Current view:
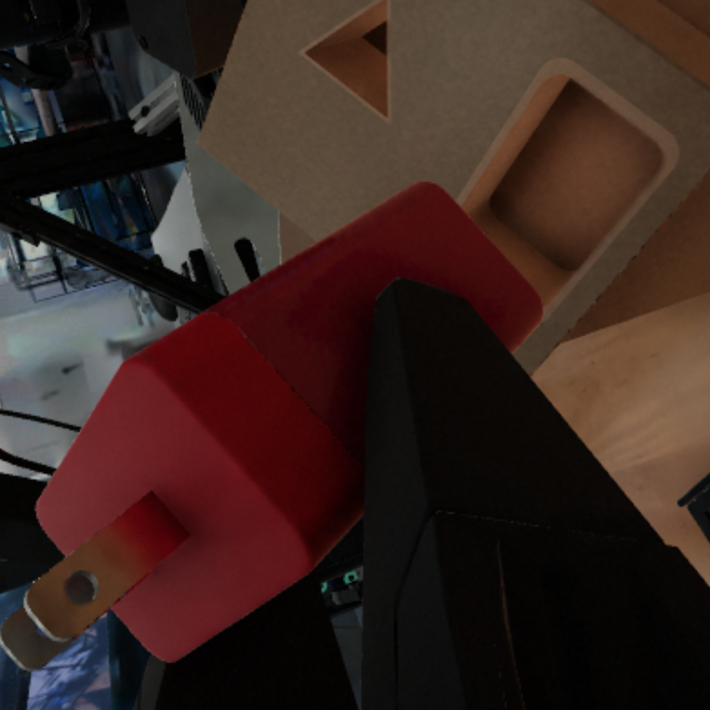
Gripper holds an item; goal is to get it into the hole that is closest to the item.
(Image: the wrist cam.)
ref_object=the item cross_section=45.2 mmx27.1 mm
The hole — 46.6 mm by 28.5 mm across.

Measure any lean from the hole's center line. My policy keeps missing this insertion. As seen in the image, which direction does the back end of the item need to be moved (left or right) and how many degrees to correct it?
Right, 3.2 degrees
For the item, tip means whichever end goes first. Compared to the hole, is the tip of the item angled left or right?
Right.
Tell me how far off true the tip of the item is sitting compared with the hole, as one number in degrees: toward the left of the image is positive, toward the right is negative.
-3.2°
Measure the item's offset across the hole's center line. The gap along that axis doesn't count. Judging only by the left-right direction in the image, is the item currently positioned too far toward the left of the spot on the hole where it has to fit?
Yes
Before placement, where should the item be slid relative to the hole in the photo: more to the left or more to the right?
It should be slid more to the right.
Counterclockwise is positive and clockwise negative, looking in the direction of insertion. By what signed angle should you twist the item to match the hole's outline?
+9.9°
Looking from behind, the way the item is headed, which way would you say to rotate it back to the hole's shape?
Counterclockwise.
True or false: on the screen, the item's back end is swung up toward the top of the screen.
False
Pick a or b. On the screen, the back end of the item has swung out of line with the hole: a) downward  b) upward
a
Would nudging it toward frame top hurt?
No
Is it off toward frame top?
No
